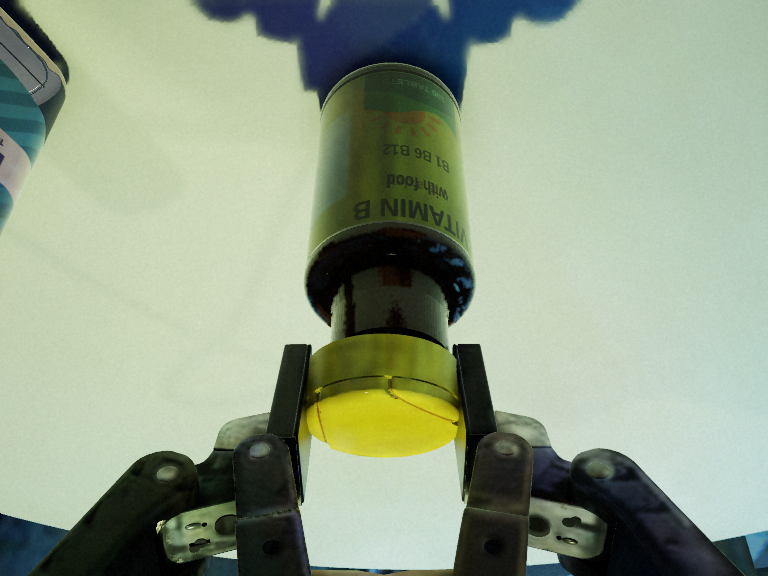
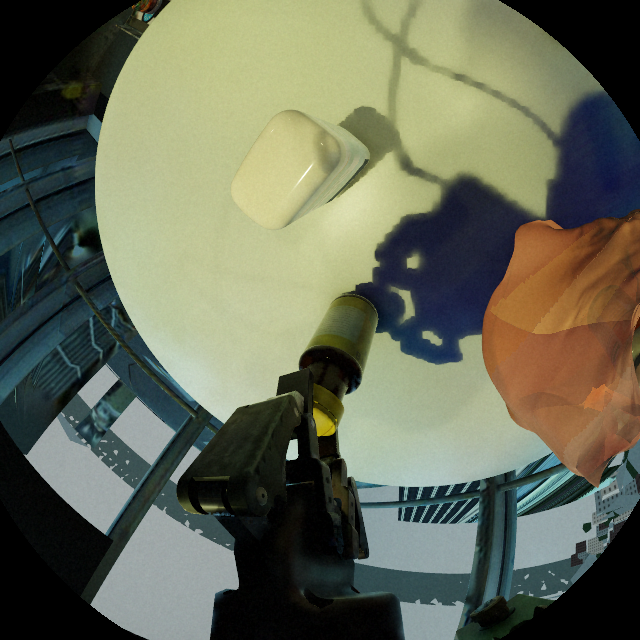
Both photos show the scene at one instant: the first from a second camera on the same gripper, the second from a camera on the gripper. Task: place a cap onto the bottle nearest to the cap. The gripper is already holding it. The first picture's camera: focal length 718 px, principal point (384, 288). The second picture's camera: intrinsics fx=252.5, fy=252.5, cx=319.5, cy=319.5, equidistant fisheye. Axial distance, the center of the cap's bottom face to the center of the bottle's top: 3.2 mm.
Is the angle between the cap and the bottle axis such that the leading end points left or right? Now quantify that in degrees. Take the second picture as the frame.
5° right

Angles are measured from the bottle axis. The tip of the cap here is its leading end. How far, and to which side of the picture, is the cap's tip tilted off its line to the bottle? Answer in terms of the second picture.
5° to the right

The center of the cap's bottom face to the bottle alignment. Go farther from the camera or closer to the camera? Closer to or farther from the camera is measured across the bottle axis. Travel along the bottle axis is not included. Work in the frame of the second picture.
Farther

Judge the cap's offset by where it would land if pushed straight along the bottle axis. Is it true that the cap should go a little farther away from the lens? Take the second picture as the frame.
Yes

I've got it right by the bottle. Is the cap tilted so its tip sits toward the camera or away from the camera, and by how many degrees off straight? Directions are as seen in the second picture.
Tip toward the camera, 4°
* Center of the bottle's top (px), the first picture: (389, 362)
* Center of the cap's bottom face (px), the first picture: (383, 370)
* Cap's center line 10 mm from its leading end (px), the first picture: (382, 406)
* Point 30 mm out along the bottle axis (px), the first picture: (389, 468)
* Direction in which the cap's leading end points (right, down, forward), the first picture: [0.01, -0.84, 0.55]
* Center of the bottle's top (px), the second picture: (317, 399)
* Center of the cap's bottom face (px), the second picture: (316, 401)
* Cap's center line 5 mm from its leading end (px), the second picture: (313, 407)
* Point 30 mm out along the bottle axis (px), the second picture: (301, 435)
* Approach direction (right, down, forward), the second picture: [0.33, -0.57, 0.76]
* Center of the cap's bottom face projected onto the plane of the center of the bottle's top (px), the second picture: (318, 397)
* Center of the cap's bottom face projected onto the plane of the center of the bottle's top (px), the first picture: (383, 360)

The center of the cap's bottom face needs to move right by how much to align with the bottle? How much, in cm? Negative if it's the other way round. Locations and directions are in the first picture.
0.17
